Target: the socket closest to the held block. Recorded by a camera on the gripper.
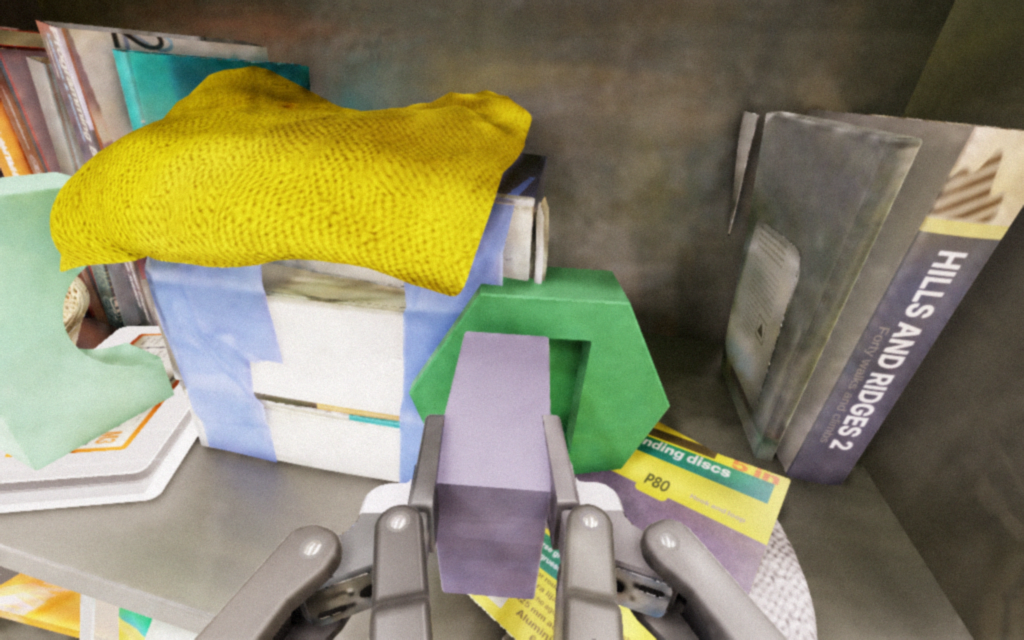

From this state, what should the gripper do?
Tilt the held block's rear end 5 degrees right and 6 degrees to the near side, pivoting on its leading end. Move the held block 0.019 m right and 0.020 m to the far side. Then slide it straight in.

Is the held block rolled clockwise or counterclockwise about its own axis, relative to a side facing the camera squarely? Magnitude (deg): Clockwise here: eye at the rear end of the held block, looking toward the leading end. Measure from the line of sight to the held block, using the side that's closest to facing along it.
counterclockwise, 3 degrees
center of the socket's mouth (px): (541, 400)
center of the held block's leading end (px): (504, 394)
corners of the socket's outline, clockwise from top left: (507, 335), (591, 340), (569, 454), (498, 451)
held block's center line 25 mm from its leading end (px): (500, 435)
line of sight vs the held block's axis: 46 degrees
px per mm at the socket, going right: 1.8
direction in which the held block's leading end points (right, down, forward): [0.06, -0.58, 0.81]
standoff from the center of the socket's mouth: 0.018 m
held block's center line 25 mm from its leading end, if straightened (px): (504, 431)
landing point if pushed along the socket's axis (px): (504, 372)
